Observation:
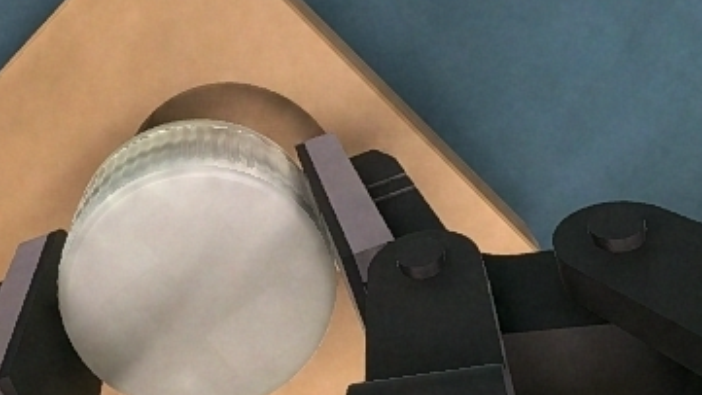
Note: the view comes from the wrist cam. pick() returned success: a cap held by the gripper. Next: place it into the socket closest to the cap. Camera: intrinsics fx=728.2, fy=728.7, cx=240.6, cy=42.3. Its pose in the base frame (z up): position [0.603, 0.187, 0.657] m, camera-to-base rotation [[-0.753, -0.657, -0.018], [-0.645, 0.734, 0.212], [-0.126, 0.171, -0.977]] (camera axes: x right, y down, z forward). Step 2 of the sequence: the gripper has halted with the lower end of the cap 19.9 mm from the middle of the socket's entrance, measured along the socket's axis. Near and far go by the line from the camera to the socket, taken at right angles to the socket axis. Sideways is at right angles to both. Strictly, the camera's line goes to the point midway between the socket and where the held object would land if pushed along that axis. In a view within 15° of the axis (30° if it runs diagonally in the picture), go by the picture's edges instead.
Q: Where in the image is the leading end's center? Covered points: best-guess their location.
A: (199, 236)

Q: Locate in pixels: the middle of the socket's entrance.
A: (231, 192)

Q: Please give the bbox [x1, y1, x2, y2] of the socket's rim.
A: [122, 82, 345, 296]

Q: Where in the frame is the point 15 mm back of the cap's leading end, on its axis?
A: (198, 283)

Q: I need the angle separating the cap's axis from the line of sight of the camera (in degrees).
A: 27 degrees

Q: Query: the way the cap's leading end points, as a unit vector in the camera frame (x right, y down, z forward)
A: [-0.05, -0.20, 0.98]

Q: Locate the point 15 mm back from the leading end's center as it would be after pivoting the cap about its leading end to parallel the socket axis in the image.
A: (181, 279)

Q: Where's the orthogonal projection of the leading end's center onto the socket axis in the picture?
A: (215, 236)

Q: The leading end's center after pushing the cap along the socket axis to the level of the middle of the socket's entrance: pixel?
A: (218, 191)

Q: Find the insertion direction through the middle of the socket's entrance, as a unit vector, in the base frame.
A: [0.00, 0.00, -1.00]

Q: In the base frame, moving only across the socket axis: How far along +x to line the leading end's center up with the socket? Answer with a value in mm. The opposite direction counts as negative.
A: -2.0

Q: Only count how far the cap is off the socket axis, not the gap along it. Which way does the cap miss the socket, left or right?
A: left

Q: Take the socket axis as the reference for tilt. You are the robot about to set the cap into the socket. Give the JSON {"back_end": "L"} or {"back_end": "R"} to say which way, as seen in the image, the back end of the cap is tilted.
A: {"back_end": "R"}

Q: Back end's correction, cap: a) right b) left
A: b

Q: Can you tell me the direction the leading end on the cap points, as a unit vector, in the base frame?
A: [0.15, 0.09, -0.98]

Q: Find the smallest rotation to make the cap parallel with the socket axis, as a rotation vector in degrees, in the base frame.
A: [-5, 9, 0]
